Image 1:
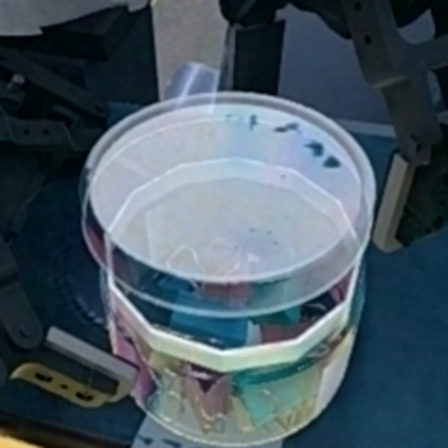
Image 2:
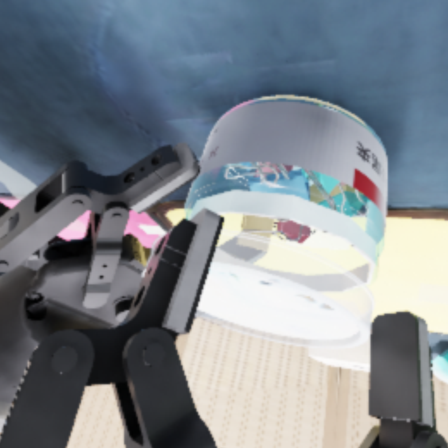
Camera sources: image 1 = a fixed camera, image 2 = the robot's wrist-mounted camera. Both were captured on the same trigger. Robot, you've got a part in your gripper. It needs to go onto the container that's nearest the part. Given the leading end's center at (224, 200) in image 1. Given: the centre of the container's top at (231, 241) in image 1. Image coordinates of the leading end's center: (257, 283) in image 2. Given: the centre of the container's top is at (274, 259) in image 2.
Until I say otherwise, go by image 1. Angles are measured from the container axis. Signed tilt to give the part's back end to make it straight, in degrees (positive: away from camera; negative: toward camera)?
-2.4°
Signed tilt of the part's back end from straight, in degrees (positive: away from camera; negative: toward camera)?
+2.4°
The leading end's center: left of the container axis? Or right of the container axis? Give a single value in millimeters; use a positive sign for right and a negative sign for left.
-3
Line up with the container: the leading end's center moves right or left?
Right
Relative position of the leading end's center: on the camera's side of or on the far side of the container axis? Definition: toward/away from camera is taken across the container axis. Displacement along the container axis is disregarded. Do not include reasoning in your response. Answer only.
Far side
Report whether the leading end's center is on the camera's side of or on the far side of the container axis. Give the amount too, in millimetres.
Far side, 7 mm
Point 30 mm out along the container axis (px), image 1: (232, 183)
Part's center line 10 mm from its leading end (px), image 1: (224, 179)
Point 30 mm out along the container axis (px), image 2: (262, 321)
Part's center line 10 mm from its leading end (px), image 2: (251, 304)
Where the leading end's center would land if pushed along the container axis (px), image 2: (263, 254)
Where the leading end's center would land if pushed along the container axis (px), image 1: (223, 228)
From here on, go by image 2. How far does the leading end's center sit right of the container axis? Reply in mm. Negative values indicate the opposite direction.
-6
